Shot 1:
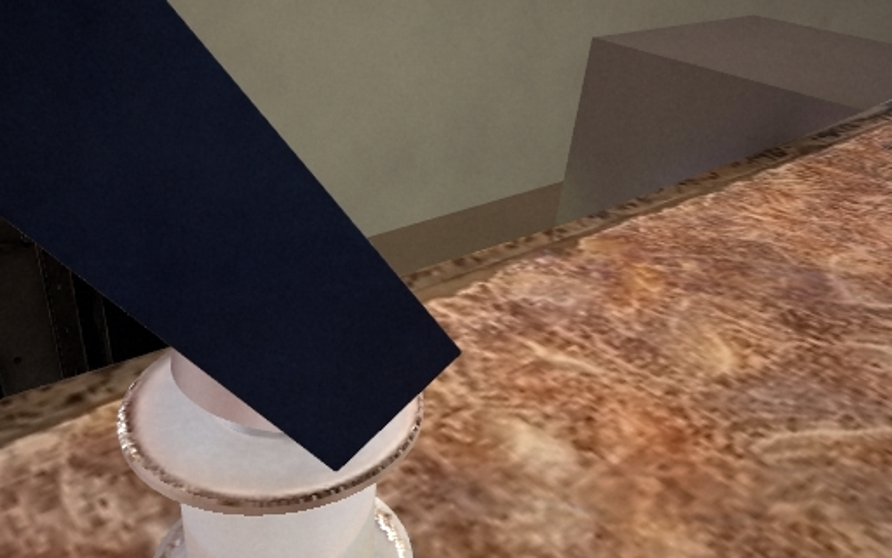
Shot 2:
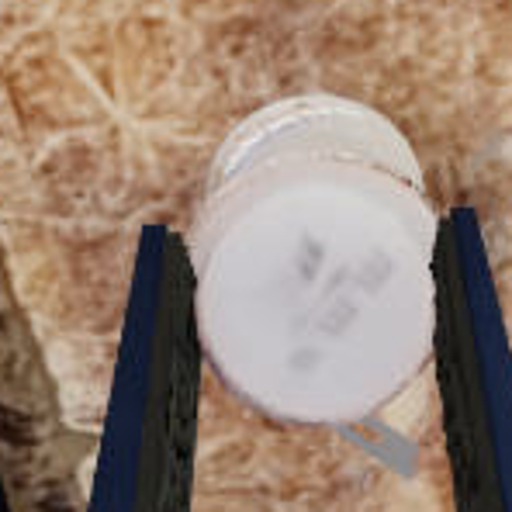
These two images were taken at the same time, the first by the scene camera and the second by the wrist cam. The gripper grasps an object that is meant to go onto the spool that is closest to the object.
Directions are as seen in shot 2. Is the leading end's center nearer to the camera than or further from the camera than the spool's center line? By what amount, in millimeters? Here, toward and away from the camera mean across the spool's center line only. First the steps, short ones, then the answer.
Shot 2: leading end at (316, 290), spool at (320, 289)
Shot 1: leading end at (287, 369), spool at (275, 397)
Let g be the gap along the axis, d the offset away from shot 2's camera, and s the offset to the right in shot 2
s ≈ -0.7 mm
In shot 2 it looks 0.1 mm out along the axis: 0.48 g + 0.88 d = 0.1
In shot 1 it looks 4.8 mm out along the axis: 0.8 g - 0.18 d - 0.57 s = 4.8
Solving: g = 4.9 mm, d = -2.6 mm
So: 2.6 mm nearer
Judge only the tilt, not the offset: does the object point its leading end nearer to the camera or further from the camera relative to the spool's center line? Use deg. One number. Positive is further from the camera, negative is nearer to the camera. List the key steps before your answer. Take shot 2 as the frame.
If it were straight, the object would be seen about 29° from end-on
It's seen about 18° from end-on
Its back end leans 29 - 18 = 11° nearer to the camera, so its leading end points further from the camera
So: 11
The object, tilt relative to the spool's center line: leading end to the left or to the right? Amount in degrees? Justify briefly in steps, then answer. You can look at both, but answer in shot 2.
Leading end at (316, 290)
10 mm back along its center line: (315, 310)
If it were straight, that would be at (317, 321)
The difference has a component of 1.5 px to the left
At about 6.16 px/mm, that's 1.5 / 6.16 = 0.2 mm
Its back end leans asin(0.2 / 10) = 1° that way, so its leading end points to the right
So: 1° right
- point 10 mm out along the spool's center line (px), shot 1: (273, 350)
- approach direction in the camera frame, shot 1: [-0.06, 0.88, 0.48]
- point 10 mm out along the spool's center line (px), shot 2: (321, 318)
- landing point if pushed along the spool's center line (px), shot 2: (315, 276)
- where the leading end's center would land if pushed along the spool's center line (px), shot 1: (288, 392)
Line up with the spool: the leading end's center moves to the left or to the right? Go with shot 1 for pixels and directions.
left
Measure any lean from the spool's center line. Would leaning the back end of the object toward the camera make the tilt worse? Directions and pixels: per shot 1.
No
